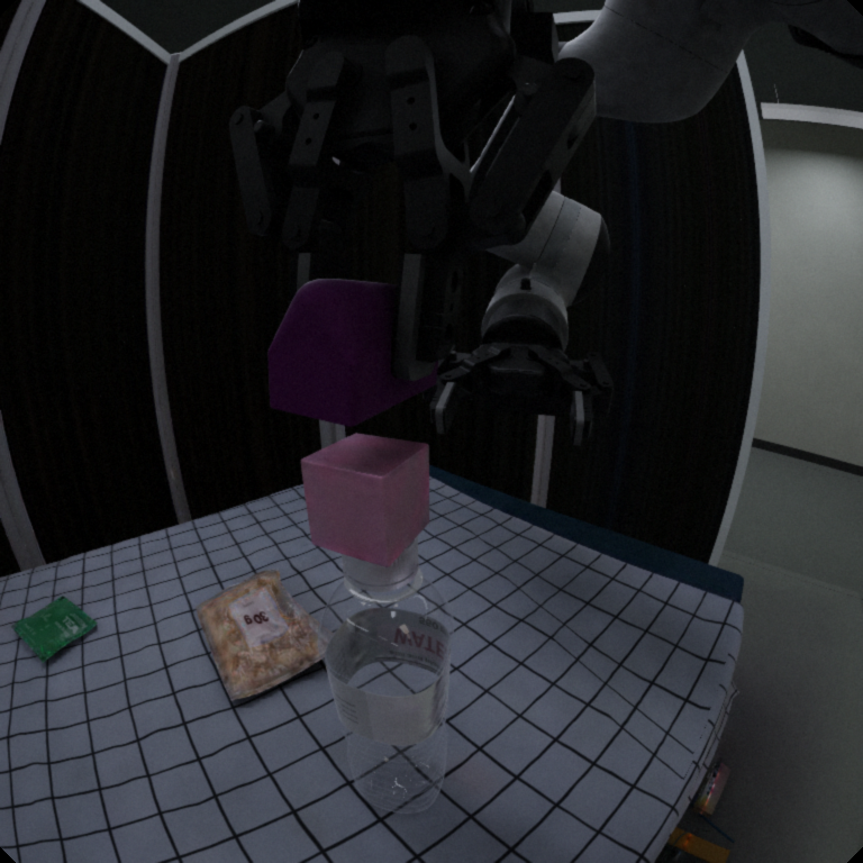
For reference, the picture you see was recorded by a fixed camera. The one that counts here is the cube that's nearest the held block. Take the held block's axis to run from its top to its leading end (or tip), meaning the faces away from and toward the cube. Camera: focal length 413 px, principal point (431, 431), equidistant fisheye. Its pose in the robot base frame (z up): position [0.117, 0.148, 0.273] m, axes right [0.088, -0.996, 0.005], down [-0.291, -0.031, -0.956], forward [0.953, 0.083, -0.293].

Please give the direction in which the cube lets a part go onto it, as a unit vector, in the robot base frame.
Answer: [0.00, 0.00, -1.00]
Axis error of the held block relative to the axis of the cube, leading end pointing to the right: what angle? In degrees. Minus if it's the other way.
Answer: -4
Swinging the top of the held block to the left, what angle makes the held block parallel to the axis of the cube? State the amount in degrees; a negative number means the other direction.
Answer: 4
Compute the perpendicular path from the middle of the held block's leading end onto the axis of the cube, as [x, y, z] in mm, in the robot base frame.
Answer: [0.0, -0.7, 0.0]
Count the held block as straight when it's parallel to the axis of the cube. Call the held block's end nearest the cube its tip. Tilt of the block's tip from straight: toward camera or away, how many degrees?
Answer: Away, 4°
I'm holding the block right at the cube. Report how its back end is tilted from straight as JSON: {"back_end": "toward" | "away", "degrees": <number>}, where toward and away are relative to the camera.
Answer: {"back_end": "toward", "degrees": 4}
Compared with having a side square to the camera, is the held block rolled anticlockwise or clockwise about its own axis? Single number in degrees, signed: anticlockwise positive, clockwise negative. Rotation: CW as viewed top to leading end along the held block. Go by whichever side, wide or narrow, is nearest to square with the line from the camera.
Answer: -30
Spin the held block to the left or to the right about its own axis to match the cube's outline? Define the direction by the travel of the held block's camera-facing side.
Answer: Left
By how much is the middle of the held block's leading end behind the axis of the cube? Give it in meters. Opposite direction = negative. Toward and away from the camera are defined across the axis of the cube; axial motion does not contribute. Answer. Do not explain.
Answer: 0.0002
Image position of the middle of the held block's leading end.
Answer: (362, 393)
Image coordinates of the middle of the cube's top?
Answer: (366, 450)
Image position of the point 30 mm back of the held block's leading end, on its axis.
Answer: (367, 306)
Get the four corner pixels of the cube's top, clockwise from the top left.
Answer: (298, 459), (354, 431), (430, 442), (383, 476)
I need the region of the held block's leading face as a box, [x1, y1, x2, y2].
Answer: [266, 372, 437, 428]
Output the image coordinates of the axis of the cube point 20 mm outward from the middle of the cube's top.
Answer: (364, 395)
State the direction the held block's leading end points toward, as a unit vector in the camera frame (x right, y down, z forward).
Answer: [-0.09, 0.94, 0.34]
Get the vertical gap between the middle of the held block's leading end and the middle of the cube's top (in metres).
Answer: 0.0206 m
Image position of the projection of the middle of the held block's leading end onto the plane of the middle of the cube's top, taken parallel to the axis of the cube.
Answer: (365, 450)
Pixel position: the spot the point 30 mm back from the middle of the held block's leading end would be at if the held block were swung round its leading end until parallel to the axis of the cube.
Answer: (360, 305)
